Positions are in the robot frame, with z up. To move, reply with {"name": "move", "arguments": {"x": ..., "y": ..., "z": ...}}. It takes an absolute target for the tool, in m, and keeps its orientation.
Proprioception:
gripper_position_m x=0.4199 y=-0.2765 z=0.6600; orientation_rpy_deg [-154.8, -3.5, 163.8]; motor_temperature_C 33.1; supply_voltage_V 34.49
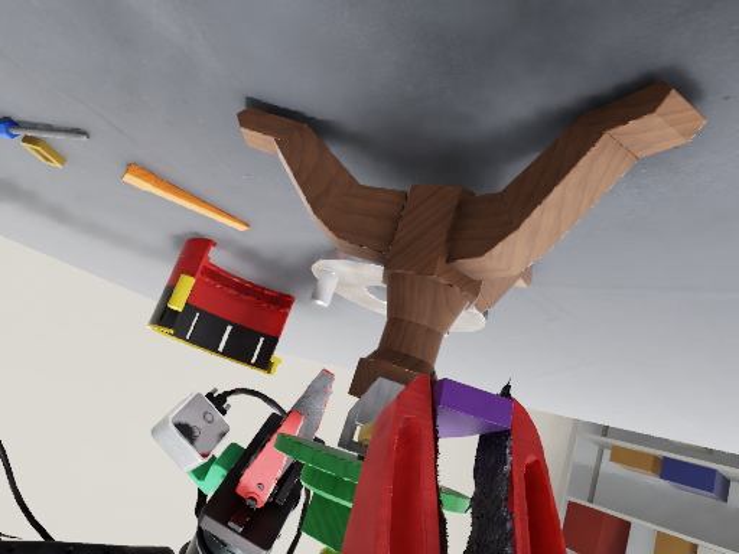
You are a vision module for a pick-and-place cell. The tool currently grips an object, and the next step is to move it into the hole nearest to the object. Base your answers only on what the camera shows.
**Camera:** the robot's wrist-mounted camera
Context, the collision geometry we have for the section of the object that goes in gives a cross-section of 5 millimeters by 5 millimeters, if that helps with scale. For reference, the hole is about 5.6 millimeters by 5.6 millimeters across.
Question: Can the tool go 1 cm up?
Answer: {"name": "move", "arguments": {"x": 0.4199, "y": -0.2765, "z": 0.6700}}
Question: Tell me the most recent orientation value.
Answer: [-154.8, -3.5, 163.8]
